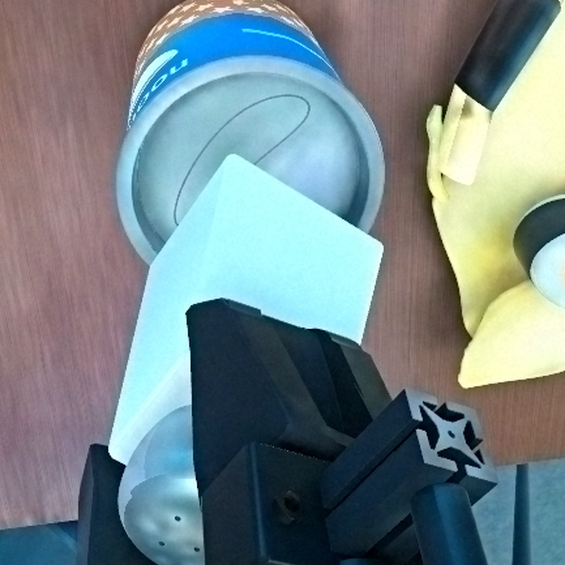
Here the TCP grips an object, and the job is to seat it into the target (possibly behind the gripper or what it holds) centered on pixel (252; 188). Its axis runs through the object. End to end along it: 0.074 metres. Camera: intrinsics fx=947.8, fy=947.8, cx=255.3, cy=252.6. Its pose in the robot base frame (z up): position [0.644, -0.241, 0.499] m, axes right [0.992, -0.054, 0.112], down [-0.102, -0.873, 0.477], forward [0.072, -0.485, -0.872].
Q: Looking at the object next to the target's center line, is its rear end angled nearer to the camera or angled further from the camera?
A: Further

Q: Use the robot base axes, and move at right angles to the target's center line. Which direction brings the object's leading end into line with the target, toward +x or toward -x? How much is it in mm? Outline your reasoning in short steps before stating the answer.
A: Move to the right ≈ 1.0 mm, along [0.99, 0.17, 0.00]
Move further from the camera ≈ 4.2 mm, along [0.17, -0.99, 0.00]
x: 1.0 × 0.99 + 4.2 × 0.17 = 1.7 mm
Answer: +x, 1.7 mm

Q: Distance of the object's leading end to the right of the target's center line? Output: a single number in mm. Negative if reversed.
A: -1.0

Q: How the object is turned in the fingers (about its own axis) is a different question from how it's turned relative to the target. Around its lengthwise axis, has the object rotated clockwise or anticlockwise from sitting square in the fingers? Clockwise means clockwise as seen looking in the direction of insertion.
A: Clockwise

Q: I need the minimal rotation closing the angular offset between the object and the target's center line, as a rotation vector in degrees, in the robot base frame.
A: [-5, 15, 0]

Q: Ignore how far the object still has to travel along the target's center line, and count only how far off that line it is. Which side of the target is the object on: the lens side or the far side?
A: the lens side

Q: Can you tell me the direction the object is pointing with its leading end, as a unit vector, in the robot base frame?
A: [0.26, 0.09, -0.96]

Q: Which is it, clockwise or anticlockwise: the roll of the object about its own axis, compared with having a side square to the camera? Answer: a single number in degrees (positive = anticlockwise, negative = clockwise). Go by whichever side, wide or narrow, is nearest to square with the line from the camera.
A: -21

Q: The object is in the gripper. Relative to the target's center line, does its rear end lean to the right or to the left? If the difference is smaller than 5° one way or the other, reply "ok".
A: Left

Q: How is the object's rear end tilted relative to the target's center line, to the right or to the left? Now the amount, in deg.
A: Left, 16°
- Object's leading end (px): [264, 254]
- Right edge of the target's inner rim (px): [367, 159]
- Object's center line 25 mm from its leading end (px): [246, 331]
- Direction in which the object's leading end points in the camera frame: [0.14, -0.56, 0.81]
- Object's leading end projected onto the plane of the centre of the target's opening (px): [244, 174]
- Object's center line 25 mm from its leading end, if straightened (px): [280, 320]
